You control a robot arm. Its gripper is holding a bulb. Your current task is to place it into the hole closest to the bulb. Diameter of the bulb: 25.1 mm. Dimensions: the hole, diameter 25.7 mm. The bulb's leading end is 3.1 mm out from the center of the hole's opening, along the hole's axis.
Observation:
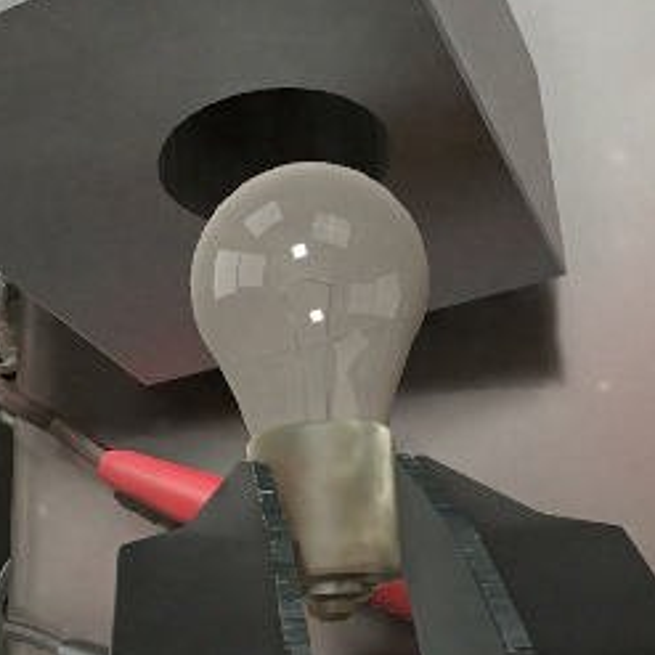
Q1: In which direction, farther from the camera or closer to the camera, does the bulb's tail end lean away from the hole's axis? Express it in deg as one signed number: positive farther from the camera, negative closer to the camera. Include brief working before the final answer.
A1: Leading end at [300, 174]
30 mm back along its center line: [320, 443]
If it were straight, that would be at [318, 428]
The difference has a component of 19.4 px farther from the camera
At about 3.87 px/mm, that's 19.4 / 3.87 = 5.0 mm
Its tail end leans asin(5.0 / 30) = 10° that way, so its leading end points closer to the camera
Final answer: 10

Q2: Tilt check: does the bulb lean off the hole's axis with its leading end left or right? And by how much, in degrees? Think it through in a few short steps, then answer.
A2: Leading end at [300, 174]
30 mm back along its center line: [320, 443]
If it were straight, that would be at [318, 428]
The difference has a component of 0.8 px right
At about 9.88 px/mm, that's 0.8 / 9.88 = 0.1 mm
Its tail end leans asin(0.1 / 30) = 0° that way
Final answer: 0°

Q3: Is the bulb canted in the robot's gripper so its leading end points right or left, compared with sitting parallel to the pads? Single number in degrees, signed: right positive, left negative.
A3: -1

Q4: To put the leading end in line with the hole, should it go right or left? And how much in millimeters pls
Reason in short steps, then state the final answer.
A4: Leading end at [300, 174], hole at [273, 163]
Gap along the axis ≈ 3.1 mm
Pushed straight in, it lands at [298, 149]
Its miss has a component of 25.8 px right
Scale that way ≈ 9.17 px/mm
Offset = 25.8 / 9.17 = 2.8 mm
Final answer: left, 2.8 mm

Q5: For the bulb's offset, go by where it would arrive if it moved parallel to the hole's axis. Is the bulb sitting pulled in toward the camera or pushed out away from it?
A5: Pulled in toward the camera, 2.1 mm.

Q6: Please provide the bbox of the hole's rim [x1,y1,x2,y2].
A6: [158, 88, 391, 227]

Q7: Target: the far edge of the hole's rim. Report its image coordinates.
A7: [279, 227]

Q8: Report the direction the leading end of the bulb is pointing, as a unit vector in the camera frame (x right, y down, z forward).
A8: [-0.05, -0.98, 0.18]

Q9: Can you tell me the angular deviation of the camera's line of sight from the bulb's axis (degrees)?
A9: 65°
